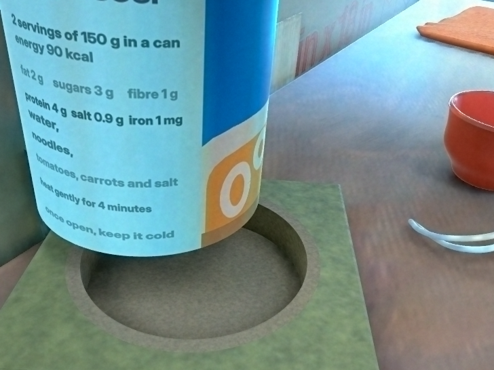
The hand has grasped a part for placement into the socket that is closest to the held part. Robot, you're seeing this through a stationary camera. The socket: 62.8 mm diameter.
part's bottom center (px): (152, 189)
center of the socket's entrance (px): (196, 251)
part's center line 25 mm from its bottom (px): (149, 109)
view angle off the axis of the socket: 50°
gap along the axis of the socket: 11.9 mm
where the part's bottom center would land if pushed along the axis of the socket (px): (154, 222)
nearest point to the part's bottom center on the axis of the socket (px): (196, 217)
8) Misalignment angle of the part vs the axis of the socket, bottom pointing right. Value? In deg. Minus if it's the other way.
-1
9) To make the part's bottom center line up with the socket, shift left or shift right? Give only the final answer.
right
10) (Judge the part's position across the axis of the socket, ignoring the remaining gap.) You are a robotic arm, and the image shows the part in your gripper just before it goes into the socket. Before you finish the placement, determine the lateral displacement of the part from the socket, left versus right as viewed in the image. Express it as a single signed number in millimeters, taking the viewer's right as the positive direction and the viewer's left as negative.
-11.9 mm
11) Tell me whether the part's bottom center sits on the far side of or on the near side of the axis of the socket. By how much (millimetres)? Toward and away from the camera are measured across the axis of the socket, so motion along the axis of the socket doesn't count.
15.2 mm to the far side
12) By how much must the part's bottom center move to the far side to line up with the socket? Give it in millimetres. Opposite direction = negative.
-15.2
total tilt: 1°
